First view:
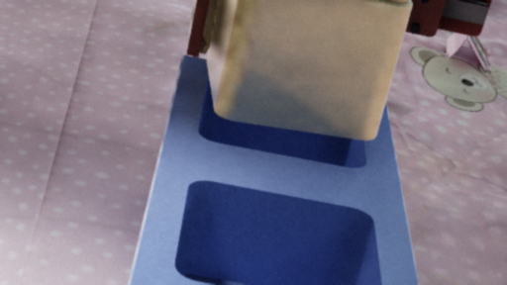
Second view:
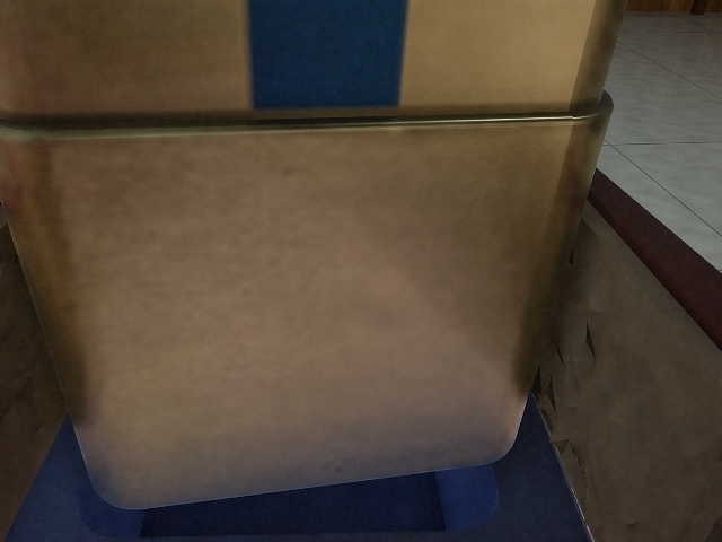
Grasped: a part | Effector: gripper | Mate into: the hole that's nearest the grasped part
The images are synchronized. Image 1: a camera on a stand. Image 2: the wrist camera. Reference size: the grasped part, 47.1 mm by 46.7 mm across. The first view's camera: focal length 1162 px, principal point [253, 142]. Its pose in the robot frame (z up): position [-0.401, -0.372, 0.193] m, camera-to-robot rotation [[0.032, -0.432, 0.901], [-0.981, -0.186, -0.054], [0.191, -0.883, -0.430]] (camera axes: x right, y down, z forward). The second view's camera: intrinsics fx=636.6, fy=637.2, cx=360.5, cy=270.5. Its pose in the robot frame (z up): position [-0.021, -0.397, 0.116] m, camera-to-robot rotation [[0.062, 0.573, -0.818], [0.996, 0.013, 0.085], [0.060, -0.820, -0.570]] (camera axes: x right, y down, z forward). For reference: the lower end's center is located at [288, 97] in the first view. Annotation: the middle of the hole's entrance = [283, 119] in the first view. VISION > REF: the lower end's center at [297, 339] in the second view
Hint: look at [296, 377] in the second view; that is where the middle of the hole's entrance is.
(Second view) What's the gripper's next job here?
Turn the part 7.1° clockwise, as seen from its top. Then slide it straight in.
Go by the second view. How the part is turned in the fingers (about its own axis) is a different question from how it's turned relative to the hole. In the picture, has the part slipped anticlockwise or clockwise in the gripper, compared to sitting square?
anticlockwise
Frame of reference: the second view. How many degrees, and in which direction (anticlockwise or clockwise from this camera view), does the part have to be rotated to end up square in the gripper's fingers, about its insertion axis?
8.1°, clockwise
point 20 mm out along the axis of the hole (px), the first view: [297, 57]
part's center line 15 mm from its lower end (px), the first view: [299, 51]
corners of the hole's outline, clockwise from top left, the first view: [208, 73], [359, 102], [367, 171], [196, 138]
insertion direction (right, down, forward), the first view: [-0.19, 0.88, 0.43]
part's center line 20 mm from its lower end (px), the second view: [295, 210]
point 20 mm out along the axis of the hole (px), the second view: [297, 259]
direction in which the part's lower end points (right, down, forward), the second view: [-0.05, 0.81, 0.59]
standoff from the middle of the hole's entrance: 7.1 mm
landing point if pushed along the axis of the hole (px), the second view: [297, 377]
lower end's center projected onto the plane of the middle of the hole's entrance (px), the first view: [283, 119]
